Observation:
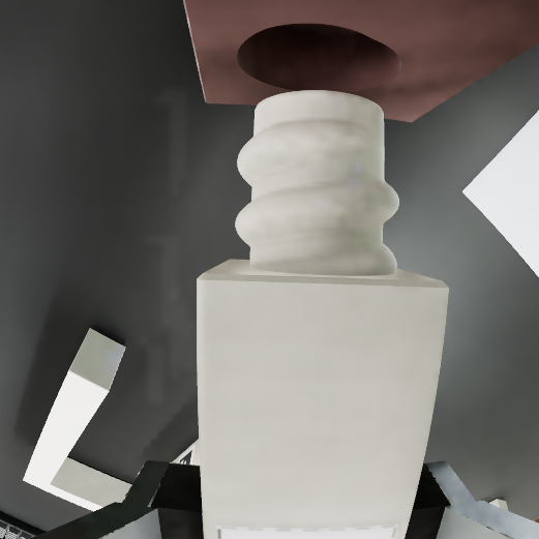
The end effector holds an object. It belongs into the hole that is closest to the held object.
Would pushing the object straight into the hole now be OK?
No. Move the object 2.7 mm toward the camera. Then guide it straight in.
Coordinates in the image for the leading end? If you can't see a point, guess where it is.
x=319, y=111
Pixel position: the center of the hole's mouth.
x=321, y=63
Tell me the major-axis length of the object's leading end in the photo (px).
129
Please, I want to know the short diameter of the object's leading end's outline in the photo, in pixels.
39
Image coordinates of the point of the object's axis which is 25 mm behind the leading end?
x=315, y=267
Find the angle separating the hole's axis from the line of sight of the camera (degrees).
64
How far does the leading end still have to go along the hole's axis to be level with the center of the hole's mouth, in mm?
7.4 mm
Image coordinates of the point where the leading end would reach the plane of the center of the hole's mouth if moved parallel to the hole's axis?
x=319, y=70
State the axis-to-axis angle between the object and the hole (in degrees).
1
